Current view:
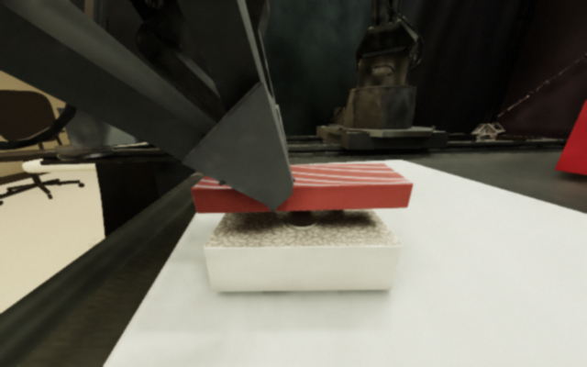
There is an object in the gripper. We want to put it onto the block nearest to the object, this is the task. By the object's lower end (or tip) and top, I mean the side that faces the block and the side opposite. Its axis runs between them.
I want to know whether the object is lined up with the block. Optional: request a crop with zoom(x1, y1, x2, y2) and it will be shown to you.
zoom(170, 67, 470, 367)
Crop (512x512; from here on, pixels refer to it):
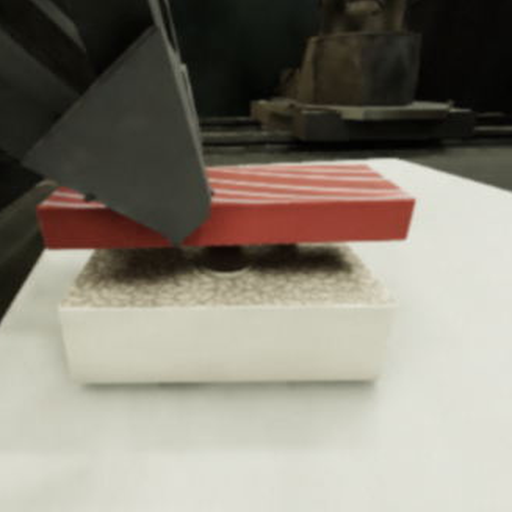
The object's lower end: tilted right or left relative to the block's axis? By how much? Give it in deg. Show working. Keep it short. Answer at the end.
Lower end at (225, 219)
10 mm back along its center line: (225, 180)
If it were straight, that would be at (225, 180)
The difference has a component of 0.6 px left
At about 4.33 px/mm, that's 0.6 / 4.33 = 0.1 mm
Its top leans asin(0.1 / 10) = 1° that way, so its lower end points right
So: Right, 1°
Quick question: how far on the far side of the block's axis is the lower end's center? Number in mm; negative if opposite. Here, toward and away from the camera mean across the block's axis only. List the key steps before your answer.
Lower end at (225, 219), block at (224, 256)
Gap along the axis ≈ 10.3 mm
Pushed straight on, it lands at (224, 257)
Its miss has a component of 0.0 px closer to the camera
Scale that way ≈ 2.0 px/mm
Offset = 0.0 / 2.0 = 0.0 mm
So: 0.0
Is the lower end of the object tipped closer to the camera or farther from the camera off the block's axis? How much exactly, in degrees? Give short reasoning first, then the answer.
If it were straight, the object would be seen about 67° from end-on
It's seen about 63° from end-on
Its top leans 67 - 63 = 4° closer to the camera, so its lower end points farther from the camera
So: Farther, 4°
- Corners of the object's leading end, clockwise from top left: (84, 203), (358, 195), (411, 241), (43, 252)
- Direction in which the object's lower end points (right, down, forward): [0.02, 0.92, 0.39]
